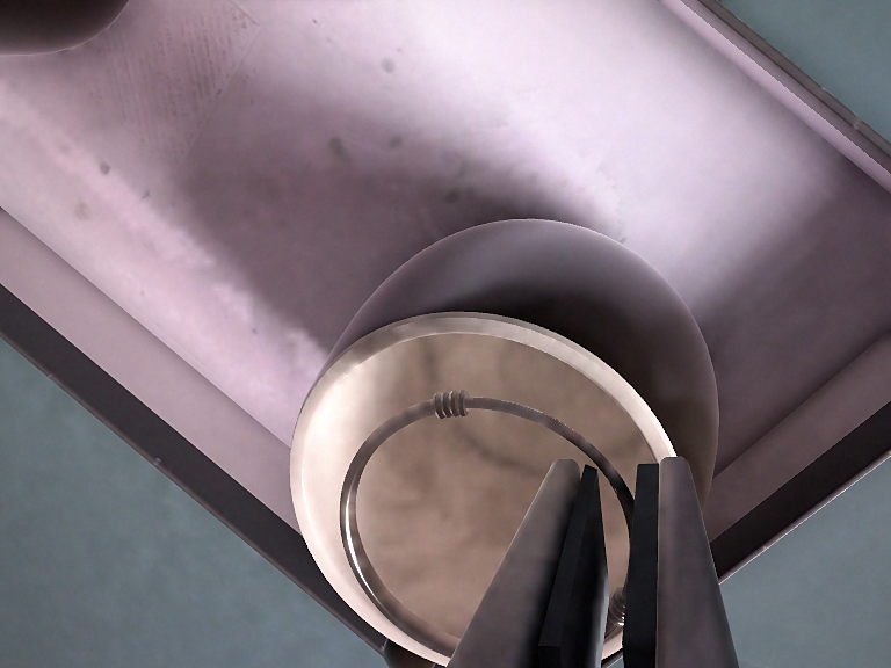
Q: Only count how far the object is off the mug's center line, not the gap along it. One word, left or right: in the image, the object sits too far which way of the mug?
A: right
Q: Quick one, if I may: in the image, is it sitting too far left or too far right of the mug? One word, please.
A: right
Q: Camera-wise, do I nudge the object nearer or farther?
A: farther
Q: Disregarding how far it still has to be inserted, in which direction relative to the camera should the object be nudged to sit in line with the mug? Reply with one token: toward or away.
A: away
